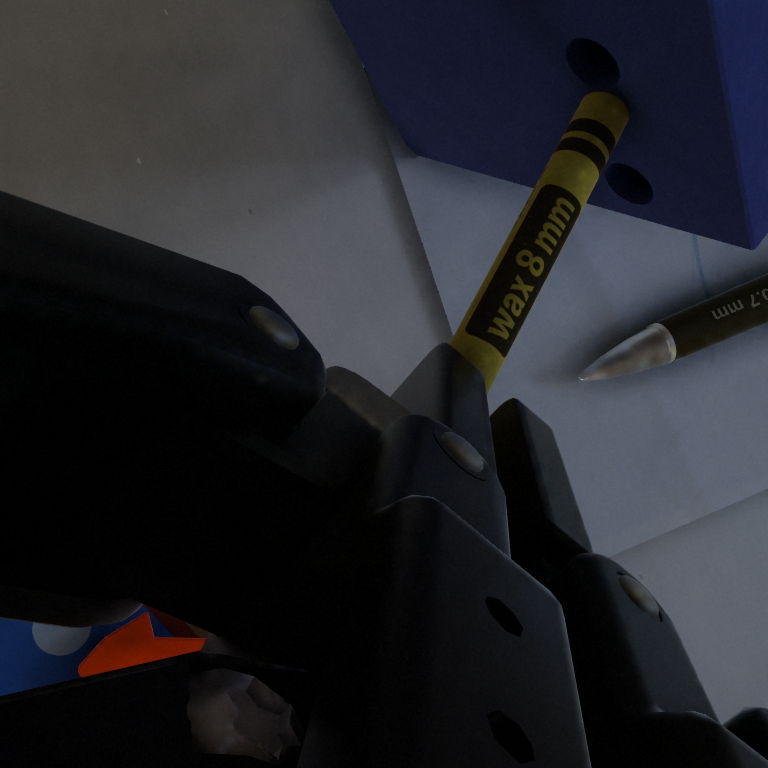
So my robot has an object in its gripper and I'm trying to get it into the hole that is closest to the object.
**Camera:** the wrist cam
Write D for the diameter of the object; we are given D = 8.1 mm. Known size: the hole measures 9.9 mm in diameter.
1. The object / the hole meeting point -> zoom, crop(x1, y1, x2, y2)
crop(430, 0, 720, 290)
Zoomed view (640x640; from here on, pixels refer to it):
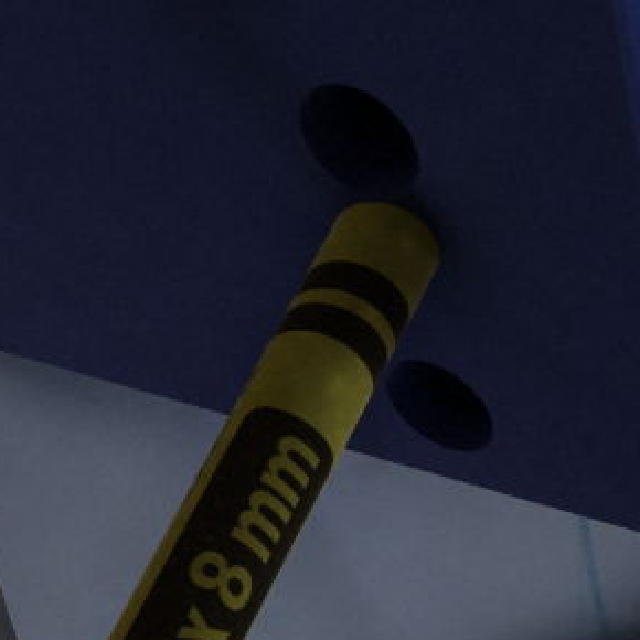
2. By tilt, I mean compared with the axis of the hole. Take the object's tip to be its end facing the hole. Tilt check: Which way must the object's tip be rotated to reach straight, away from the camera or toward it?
The tip must be rotated 7.2° toward the camera.
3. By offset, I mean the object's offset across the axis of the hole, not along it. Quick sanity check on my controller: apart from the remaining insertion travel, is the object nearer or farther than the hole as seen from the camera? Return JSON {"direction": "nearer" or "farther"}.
{"direction": "farther"}
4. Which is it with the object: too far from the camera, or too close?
Too far from the camera, 4 mm.
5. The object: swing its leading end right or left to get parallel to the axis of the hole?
Right
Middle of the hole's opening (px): (358, 142)
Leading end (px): (387, 241)
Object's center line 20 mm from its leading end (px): (277, 449)
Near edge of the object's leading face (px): (413, 210)
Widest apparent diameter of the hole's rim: 140 px
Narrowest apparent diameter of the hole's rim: 87 px
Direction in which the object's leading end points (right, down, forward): [0.46, -0.82, 0.33]
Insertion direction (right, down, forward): [0.62, -0.75, 0.22]
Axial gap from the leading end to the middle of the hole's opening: 2 mm
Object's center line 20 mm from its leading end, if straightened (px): (226, 435)
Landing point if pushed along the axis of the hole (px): (400, 226)
